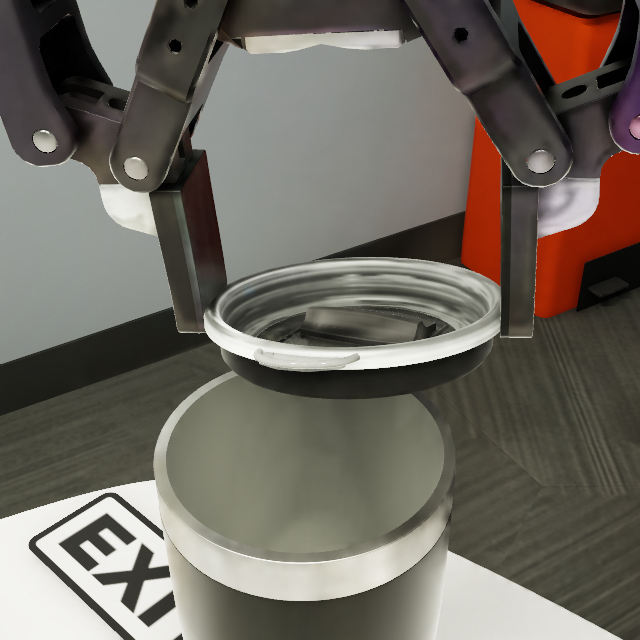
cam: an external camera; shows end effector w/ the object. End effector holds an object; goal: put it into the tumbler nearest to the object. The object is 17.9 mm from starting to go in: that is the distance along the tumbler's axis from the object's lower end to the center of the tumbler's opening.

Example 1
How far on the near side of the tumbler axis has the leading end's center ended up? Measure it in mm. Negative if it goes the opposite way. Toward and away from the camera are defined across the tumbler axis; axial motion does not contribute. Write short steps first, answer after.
Leading end at (356, 345), tumbler at (305, 446)
Gap along the axis ≈ 17.9 mm
Pushed straight in, it lands at (355, 403)
Its miss has a component of 42.5 px to the far side
Scale that way ≈ 2.73 px/mm
Offset = 42.5 / 2.73 = 15.6 mm
Final answer: -15.6
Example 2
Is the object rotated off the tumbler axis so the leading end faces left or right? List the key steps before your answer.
Leading end at (356, 345)
10 mm back along its center line: (354, 306)
If it were straight, that would be at (356, 311)
The difference has a component of 1.6 px left
At about 4.28 px/mm, that's 1.6 / 4.28 = 0.4 mm
Its back end leans asin(0.4 / 10) = 2° that way, so its leading end points right
Final answer: right
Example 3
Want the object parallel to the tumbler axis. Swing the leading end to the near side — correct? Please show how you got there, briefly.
If it were straight, the object would be seen about 54° from end-on
It's seen about 69° from end-on
Its back end leans 69 - 54 = 15° to the far side, so its leading end points to the near side
Final answer: no
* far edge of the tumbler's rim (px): (307, 361)
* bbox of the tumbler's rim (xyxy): [165, 362, 443, 553]
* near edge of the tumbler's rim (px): (302, 554)
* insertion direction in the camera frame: [0.01, 0.82, 0.57]
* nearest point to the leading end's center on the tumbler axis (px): (303, 387)
